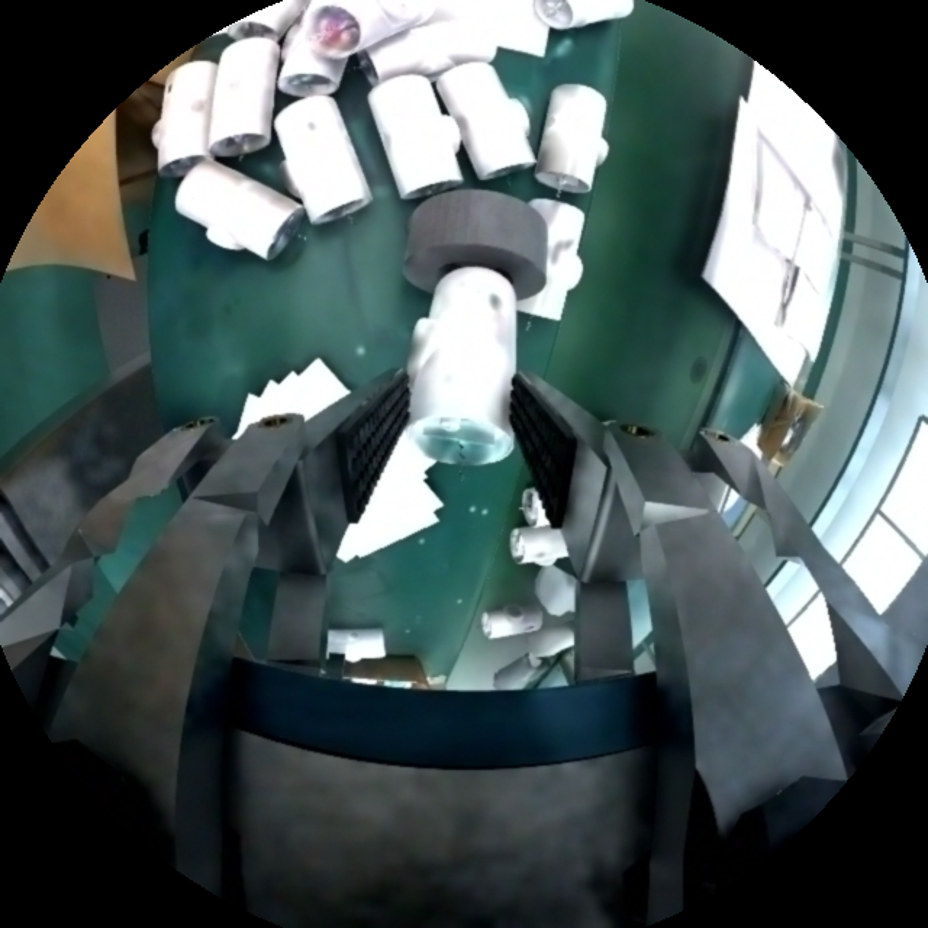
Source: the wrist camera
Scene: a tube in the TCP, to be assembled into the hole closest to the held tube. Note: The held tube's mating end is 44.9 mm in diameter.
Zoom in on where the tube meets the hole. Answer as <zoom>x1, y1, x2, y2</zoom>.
<zoom>300, 170, 620, 490</zoom>
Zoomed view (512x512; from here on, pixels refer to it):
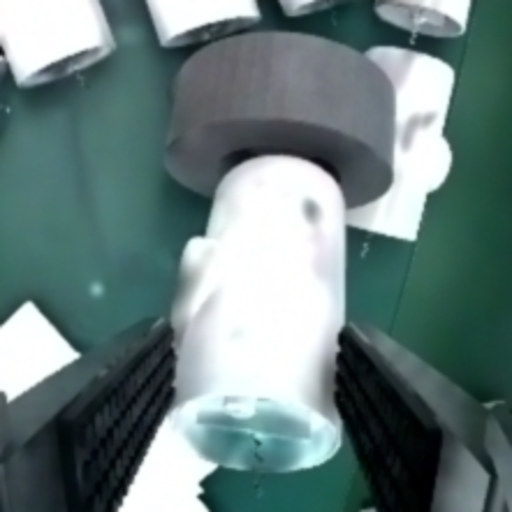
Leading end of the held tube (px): (280, 202)
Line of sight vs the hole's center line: 66 deg
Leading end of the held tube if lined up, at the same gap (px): (274, 209)
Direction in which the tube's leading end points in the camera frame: [0.10, -0.92, 0.38]
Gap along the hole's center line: 14.5 mm
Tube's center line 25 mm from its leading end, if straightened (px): (273, 269)
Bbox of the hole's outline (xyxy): [215, 146, 340, 197]
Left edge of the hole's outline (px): (215, 169)
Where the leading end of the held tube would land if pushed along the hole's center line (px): (284, 166)
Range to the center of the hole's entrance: 21.0 cm
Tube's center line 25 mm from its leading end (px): (274, 251)
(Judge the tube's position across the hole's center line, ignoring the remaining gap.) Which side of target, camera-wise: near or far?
Near.
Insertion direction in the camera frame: [0.10, -0.99, -0.11]
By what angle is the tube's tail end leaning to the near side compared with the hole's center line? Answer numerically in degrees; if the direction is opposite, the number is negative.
+29
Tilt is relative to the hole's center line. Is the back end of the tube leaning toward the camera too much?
Yes
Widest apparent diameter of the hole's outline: 125 px
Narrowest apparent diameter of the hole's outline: 49 px
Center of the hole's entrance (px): (278, 174)
